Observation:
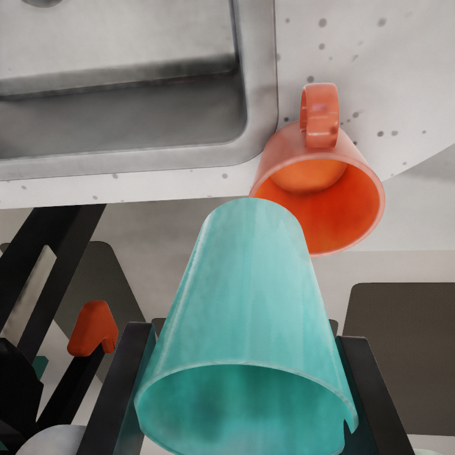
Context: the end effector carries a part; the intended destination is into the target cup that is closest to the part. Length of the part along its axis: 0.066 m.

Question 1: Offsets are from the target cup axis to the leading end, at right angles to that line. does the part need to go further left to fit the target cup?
no

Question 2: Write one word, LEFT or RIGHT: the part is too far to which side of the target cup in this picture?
LEFT

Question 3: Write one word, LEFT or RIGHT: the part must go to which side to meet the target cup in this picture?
RIGHT

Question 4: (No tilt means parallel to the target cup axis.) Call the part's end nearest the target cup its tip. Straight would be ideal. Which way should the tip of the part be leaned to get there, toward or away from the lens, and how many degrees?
Toward the lens, 7°

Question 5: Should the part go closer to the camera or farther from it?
Farther

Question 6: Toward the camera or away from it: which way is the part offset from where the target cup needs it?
Toward
